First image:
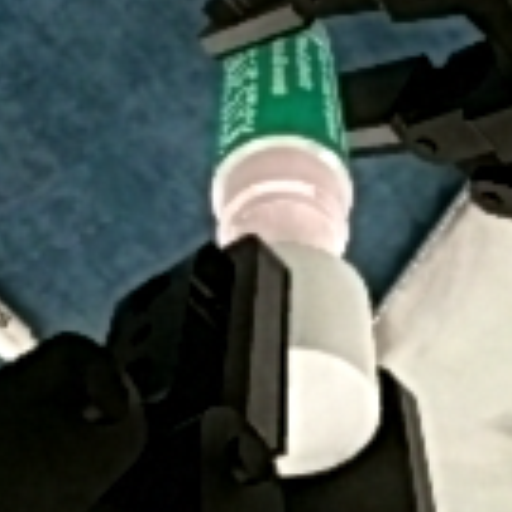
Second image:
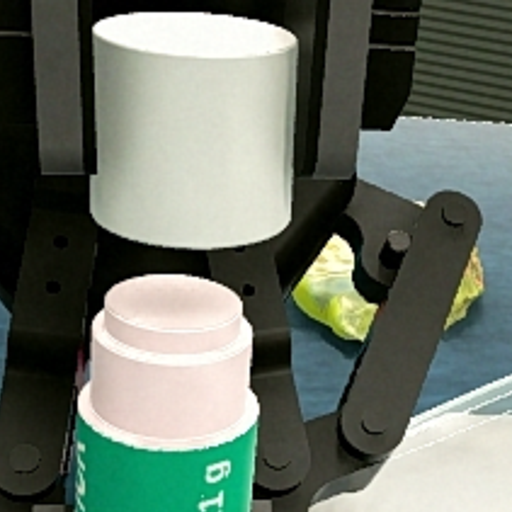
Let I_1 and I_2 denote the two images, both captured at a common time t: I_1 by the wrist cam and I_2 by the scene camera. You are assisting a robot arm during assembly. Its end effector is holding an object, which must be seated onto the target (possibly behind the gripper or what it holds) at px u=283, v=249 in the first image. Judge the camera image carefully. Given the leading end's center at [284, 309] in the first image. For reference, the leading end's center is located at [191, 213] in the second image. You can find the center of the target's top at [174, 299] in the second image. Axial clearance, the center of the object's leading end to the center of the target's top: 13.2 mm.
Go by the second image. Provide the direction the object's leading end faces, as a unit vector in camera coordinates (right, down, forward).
[-0.08, 0.90, 0.44]
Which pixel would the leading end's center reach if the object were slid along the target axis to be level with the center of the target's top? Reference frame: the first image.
[283, 259]
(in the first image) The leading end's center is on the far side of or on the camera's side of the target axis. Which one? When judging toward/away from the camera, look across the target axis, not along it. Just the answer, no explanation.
far side
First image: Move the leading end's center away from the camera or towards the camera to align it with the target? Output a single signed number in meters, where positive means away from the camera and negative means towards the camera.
-0.0021
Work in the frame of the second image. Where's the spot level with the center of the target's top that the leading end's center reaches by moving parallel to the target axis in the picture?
[187, 303]
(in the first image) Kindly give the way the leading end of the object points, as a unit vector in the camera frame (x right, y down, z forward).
[0.00, -0.40, 0.92]
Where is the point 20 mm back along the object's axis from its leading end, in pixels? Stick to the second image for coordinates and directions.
[195, 62]
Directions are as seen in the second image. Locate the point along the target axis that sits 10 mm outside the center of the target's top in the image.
[177, 232]
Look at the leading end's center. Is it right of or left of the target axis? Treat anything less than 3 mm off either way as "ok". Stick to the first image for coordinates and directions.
ok
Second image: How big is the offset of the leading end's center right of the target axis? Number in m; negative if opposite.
0.0018
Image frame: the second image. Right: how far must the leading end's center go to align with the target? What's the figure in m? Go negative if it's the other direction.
-0.0018
